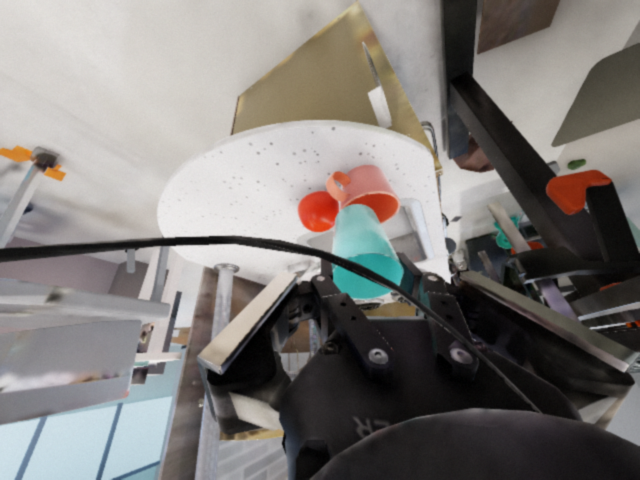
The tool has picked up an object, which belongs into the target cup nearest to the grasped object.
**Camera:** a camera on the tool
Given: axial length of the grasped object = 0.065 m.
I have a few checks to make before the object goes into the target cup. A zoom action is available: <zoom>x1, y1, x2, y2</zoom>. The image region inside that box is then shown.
<zoom>260, 140, 430, 310</zoom>
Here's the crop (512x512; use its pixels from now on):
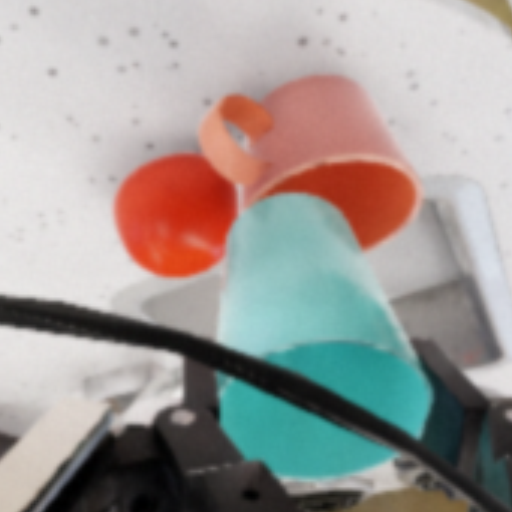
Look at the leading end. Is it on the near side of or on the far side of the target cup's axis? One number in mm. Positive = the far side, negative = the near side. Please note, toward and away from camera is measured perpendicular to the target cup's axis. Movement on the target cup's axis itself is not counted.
-14.5
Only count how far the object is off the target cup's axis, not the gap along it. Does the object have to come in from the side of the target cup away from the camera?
No
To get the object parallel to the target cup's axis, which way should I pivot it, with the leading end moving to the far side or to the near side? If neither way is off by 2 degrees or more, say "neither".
near side
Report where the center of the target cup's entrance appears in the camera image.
(330, 217)
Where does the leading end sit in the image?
(287, 244)
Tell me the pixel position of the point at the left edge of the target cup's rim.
(248, 236)
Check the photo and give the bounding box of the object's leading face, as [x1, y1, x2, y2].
[225, 191, 350, 292]
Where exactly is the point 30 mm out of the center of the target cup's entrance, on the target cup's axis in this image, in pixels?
(349, 298)
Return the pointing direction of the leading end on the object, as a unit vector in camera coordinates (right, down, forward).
[0.02, -0.65, 0.76]
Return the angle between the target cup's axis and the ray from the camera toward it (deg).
56 degrees
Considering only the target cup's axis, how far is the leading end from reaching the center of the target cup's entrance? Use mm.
15.7 mm
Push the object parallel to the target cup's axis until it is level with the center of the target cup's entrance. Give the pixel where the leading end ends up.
(279, 202)
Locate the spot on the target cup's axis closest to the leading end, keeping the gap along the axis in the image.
(339, 258)
